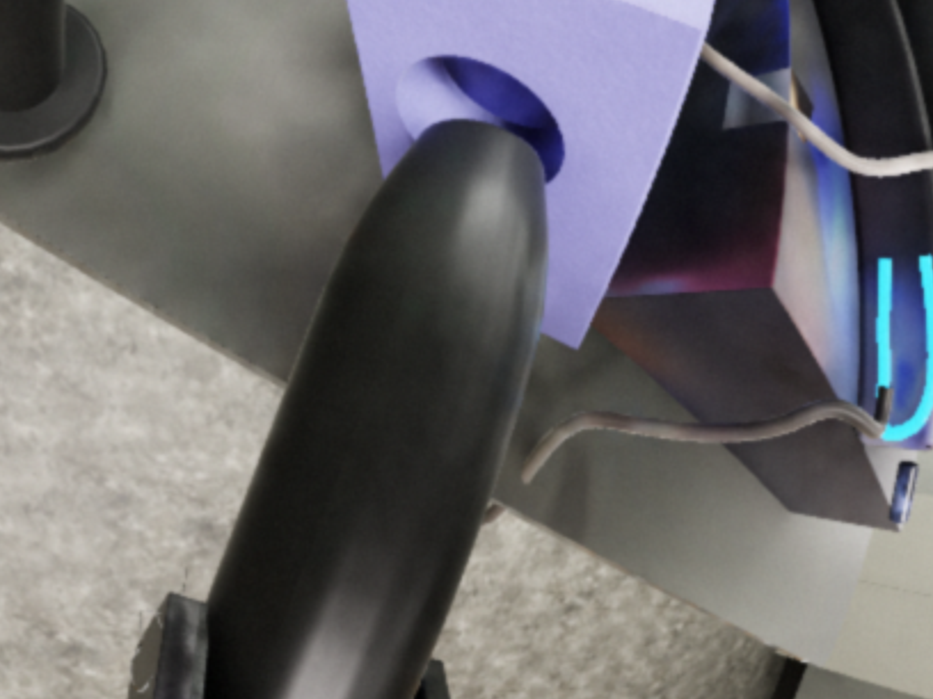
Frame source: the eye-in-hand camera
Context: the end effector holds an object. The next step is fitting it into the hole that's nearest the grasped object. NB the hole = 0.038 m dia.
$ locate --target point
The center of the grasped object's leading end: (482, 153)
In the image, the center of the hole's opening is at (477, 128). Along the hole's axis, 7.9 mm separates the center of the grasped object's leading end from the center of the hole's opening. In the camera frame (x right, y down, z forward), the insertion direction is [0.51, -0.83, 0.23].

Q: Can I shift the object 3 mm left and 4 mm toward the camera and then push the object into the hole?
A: No. That move goes the wrong way. Tilt the object's rear end 11 degrees left and 4 degrees toward the camera, pivoting on its leading end. Shift the object 3 mm left and 4 mm away from the camera. Then push it straight in.
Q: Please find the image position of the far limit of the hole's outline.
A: (453, 171)
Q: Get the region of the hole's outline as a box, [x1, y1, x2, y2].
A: [396, 55, 564, 191]
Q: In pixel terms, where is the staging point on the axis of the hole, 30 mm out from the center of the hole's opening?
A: (412, 237)
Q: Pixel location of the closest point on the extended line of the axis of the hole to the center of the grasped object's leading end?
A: (461, 154)
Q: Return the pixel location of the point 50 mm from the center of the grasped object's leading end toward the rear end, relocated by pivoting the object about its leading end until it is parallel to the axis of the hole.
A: (355, 370)
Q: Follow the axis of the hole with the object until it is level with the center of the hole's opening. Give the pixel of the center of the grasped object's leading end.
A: (497, 126)
